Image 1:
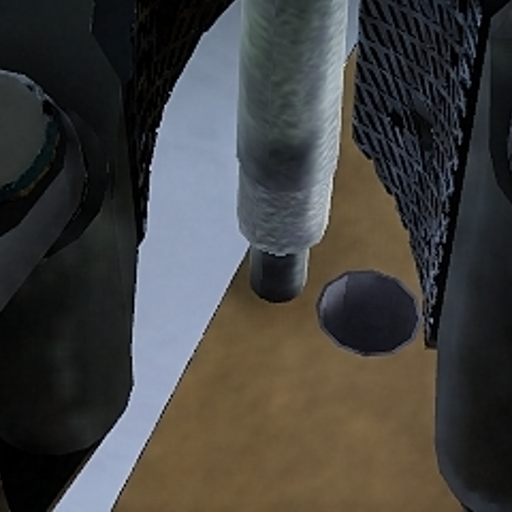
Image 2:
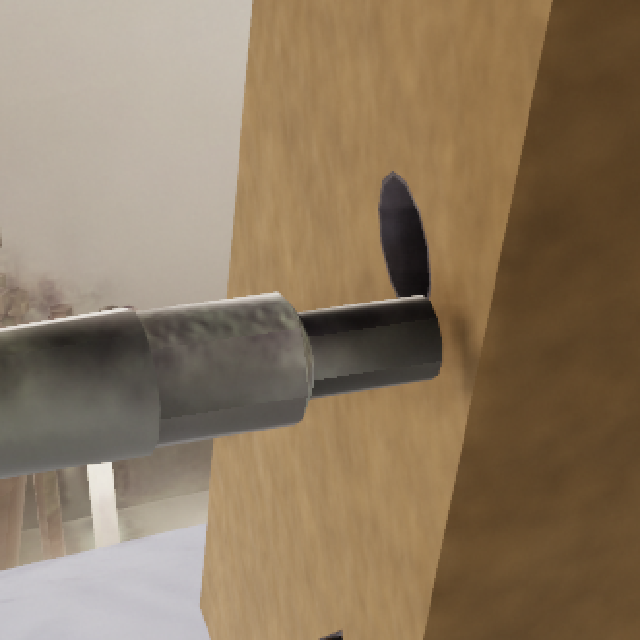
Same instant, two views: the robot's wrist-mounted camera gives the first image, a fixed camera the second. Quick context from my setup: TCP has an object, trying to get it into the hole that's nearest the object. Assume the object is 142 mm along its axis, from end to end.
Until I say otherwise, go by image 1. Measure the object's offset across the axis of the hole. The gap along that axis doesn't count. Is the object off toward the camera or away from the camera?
away from the camera

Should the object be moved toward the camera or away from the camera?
toward the camera

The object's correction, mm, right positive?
9.9 mm

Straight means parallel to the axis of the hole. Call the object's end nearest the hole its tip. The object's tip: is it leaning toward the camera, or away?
away

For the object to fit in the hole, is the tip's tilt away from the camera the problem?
Yes

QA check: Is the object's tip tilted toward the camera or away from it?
The tip is tilted 3.5° away from the camera.
